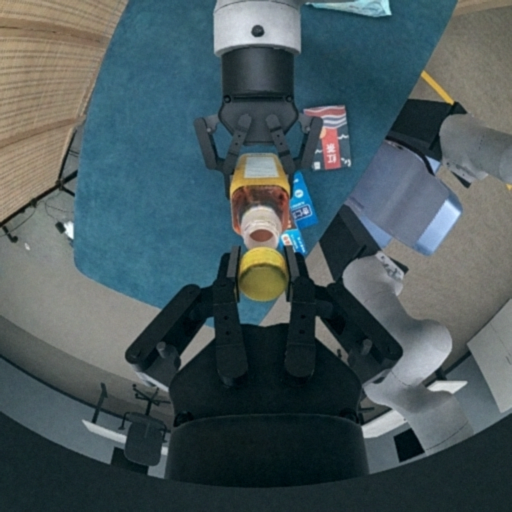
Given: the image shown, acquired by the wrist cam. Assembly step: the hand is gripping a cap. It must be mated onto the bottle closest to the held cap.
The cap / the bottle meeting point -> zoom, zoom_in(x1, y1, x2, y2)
zoom_in(210, 230, 310, 330)
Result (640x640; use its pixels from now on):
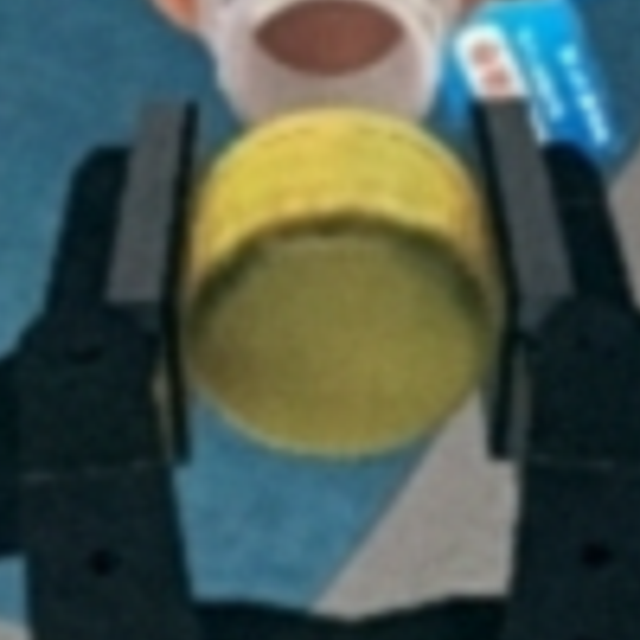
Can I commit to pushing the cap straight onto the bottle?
Not yet. Shift the cap 6.8 mm to the near side. Then slide it straight on.
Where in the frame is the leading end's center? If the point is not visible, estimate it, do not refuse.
(336, 224)
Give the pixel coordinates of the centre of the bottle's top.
(331, 76)
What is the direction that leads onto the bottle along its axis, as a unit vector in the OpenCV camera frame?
[0.00, -0.57, 0.83]
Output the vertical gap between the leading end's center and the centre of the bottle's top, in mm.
19.8
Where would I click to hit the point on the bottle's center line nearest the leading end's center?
(334, 173)
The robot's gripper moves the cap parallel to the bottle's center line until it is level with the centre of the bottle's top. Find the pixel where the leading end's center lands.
(333, 125)
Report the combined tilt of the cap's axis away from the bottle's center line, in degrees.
1
